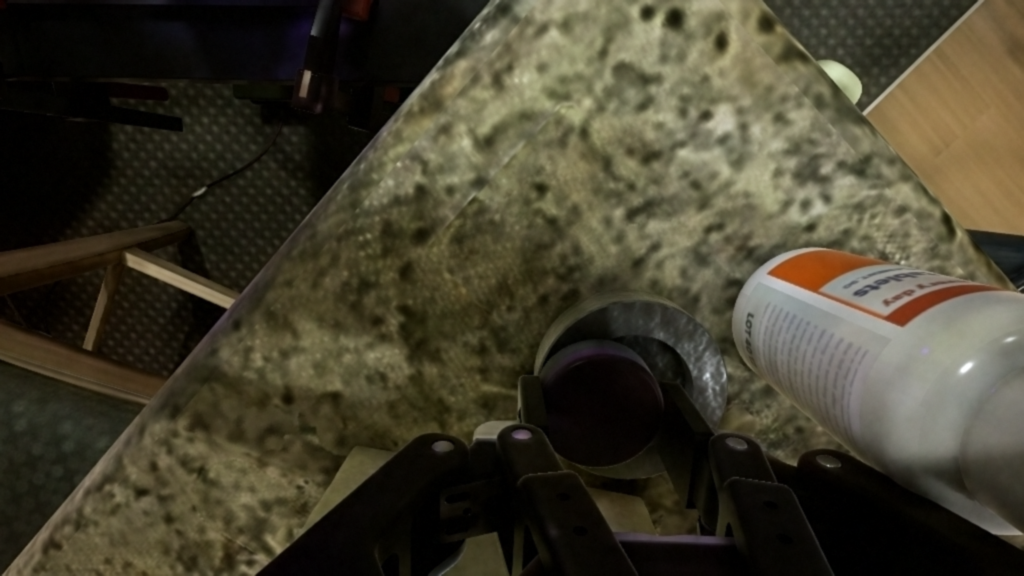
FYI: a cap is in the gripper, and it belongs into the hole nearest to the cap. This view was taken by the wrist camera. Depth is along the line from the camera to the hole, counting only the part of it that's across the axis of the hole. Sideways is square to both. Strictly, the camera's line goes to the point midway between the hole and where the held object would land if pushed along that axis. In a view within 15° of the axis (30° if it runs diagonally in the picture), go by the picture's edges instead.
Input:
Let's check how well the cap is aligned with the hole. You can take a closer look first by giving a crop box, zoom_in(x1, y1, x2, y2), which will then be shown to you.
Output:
zoom_in(410, 216, 770, 576)
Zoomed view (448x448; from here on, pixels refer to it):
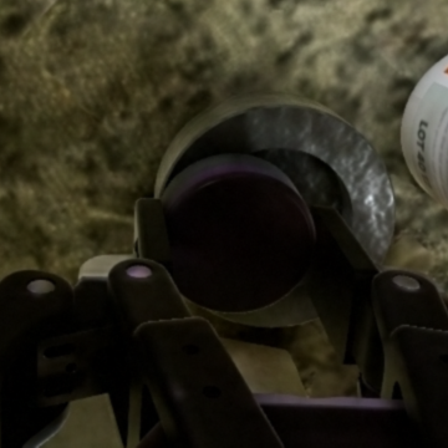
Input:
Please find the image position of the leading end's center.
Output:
[228, 221]
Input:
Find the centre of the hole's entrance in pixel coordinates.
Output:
[276, 221]
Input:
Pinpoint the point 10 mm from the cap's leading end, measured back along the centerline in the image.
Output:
[235, 240]
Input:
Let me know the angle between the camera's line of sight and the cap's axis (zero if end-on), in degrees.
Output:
29°
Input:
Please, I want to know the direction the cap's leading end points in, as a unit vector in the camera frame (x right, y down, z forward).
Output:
[-0.02, -0.27, 0.96]
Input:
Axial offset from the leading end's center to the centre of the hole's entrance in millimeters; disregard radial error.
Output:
1.4 mm
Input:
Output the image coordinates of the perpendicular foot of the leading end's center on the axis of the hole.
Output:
[277, 223]
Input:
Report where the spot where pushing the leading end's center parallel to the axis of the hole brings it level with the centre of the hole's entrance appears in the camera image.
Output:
[228, 219]
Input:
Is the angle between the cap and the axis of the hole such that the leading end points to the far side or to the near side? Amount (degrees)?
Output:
near side, 4°
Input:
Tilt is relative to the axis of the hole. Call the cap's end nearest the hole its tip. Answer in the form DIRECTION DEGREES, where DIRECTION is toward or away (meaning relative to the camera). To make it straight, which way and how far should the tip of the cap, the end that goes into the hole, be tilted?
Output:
away 4
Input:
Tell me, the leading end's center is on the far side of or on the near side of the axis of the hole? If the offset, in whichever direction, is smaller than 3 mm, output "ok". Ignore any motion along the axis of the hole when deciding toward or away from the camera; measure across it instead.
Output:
near side
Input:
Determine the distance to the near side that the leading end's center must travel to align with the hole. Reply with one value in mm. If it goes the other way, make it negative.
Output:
-5.8
